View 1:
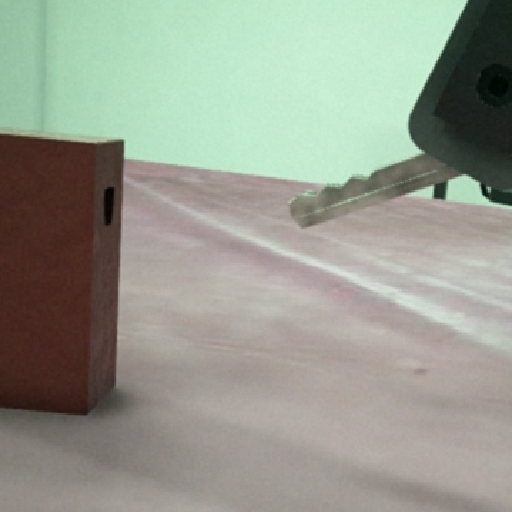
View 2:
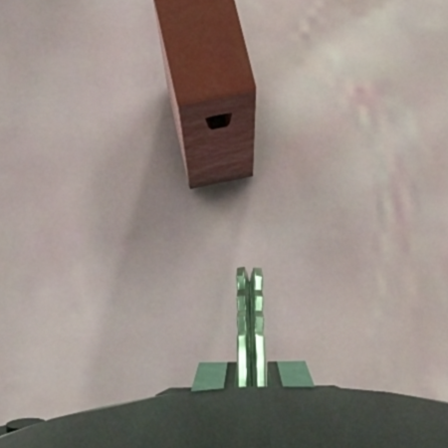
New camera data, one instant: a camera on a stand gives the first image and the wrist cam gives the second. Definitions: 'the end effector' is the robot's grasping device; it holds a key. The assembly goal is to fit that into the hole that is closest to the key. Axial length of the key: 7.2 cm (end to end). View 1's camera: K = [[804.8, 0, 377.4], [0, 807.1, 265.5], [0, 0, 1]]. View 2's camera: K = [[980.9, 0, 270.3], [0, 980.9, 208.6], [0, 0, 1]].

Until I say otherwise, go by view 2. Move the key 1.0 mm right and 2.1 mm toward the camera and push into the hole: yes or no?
No. That move goes the wrong way. Swing the key's tail end 9.1° right and 26.2° away from the camera, pivoting on its leading end. Shift the key 1.0 mm right and 2.1 mm away from the camera. Then guide it straight in.
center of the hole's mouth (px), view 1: [108, 206]
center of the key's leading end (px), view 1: [293, 214]
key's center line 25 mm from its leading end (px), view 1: [419, 172]
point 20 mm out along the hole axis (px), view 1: [215, 216]
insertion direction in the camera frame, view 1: [-1.00, -0.10, -0.02]
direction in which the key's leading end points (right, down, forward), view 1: [-0.92, 0.29, 0.25]
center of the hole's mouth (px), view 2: [219, 121]
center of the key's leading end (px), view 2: [249, 273]
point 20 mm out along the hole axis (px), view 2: [239, 207]
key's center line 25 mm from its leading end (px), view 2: [251, 376]
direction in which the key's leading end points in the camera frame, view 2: [-0.03, -0.72, 0.69]
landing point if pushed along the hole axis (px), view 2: [213, 119]
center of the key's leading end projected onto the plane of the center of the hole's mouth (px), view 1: [107, 196]

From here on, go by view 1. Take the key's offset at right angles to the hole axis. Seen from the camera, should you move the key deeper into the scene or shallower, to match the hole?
Deeper

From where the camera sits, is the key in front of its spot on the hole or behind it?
in front

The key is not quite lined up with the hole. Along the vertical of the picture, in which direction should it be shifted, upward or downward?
Downward
